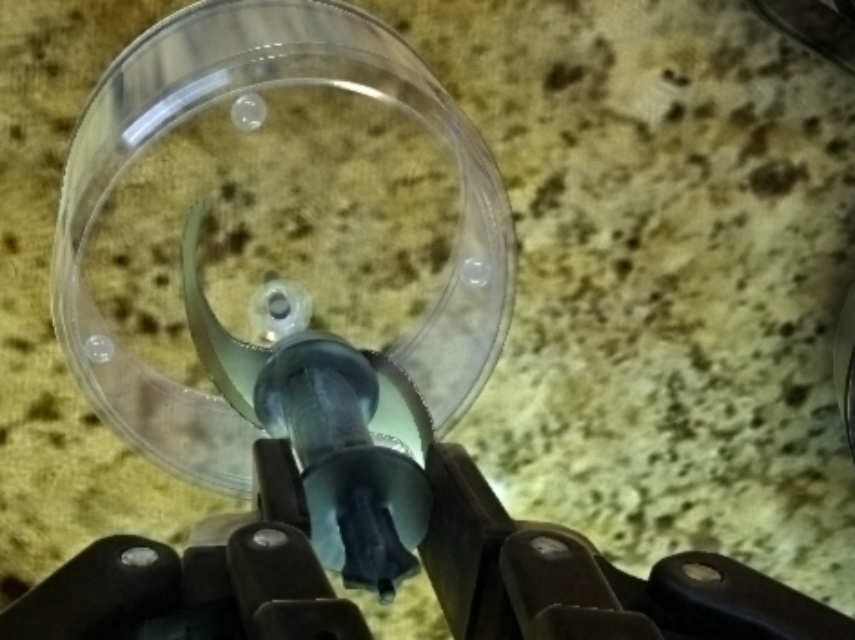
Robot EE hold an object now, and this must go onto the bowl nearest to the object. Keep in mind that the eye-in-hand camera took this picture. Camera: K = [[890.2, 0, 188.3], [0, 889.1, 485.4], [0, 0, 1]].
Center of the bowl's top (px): (286, 311)
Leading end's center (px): (310, 379)
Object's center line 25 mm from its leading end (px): (327, 431)
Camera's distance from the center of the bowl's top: 21.4 cm
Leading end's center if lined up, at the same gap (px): (288, 319)
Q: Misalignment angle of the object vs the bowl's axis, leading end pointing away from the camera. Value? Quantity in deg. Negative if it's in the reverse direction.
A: -5.0
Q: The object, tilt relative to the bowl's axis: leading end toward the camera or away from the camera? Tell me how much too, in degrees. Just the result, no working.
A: 5.0 deg toward
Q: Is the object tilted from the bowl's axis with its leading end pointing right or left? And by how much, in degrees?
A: 2.7 deg left
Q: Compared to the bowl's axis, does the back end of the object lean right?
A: Yes
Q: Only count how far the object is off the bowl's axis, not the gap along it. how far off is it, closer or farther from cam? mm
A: farther, 15.5 mm
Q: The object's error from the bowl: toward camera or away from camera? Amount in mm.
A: Away from camera, 15.5 mm.
